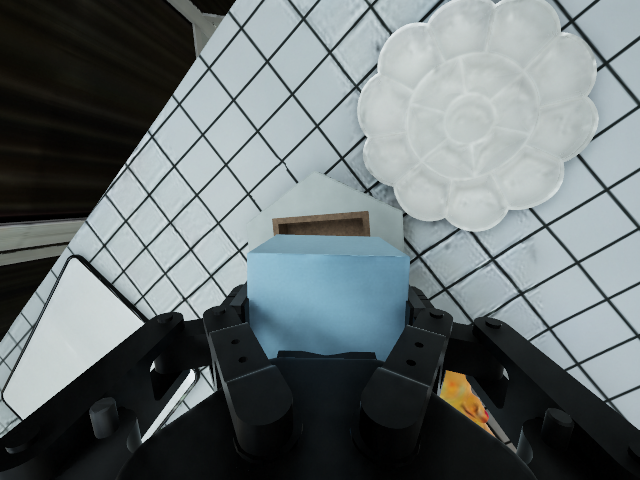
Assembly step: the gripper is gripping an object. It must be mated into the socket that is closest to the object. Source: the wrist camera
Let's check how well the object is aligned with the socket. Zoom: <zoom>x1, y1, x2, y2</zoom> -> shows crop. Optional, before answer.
<zoom>230, 180, 430, 380</zoom>
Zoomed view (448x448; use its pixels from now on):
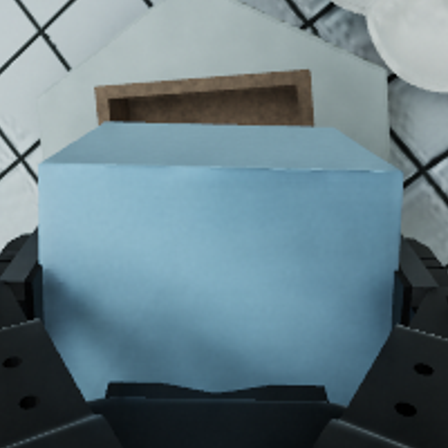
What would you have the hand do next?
Swing the object's rear end 12 degrees left, pivoting on its leading end. Roll it 6 degrees counterclockwise, as seen from its rear end. Move the object 12.9 mm left and 5.2 mm up in the image. Then push it straight in.
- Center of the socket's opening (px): [207, 186]
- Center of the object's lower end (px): [216, 235]
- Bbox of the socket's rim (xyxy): [106, 84, 310, 278]
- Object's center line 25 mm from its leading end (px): [216, 262]
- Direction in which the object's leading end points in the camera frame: [0.02, -0.13, 0.99]
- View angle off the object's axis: 17 degrees
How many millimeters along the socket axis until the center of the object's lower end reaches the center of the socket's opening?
Can't tell exactly from this far: roughly 21 to 46 mm. A closer look would settle it.
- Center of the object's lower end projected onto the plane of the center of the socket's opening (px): [239, 201]
